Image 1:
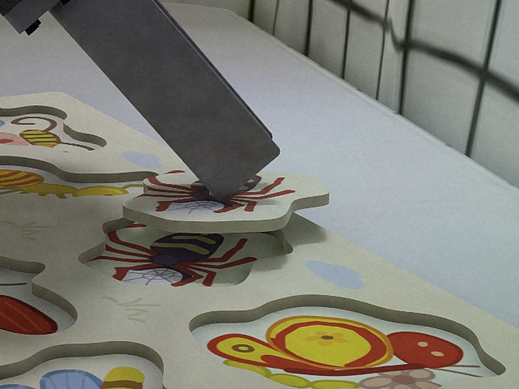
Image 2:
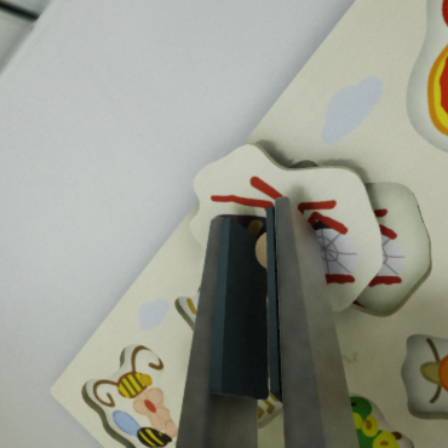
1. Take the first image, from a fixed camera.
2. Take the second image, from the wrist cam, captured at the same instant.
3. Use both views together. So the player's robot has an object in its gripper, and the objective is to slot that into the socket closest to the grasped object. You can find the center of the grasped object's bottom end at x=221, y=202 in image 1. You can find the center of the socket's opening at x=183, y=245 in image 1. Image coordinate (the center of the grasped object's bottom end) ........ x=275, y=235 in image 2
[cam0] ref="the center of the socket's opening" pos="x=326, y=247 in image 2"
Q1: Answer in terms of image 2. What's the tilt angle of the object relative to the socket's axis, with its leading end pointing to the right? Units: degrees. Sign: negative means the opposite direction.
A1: 1

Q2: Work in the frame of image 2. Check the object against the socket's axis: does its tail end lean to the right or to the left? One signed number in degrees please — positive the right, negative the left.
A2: -1

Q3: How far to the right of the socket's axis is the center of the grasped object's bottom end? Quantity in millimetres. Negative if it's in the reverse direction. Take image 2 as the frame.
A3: -17.3
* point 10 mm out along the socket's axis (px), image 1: x=184, y=212
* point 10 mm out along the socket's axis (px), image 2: x=324, y=259
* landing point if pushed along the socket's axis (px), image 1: x=220, y=230
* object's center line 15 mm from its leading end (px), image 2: x=262, y=256

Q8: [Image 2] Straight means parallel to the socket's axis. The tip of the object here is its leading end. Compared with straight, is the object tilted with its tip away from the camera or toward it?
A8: It's tilted with its tip toward the camera.

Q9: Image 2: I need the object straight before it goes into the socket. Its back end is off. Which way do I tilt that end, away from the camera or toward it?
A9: Toward the camera.
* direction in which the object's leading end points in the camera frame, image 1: [0.00, 0.97, 0.26]
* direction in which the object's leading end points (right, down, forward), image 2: [0.35, -0.31, 0.89]

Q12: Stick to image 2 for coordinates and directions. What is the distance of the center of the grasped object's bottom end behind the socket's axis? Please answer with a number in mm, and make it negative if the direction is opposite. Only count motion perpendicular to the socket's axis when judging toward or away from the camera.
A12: -1.1
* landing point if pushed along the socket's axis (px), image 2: x=280, y=227
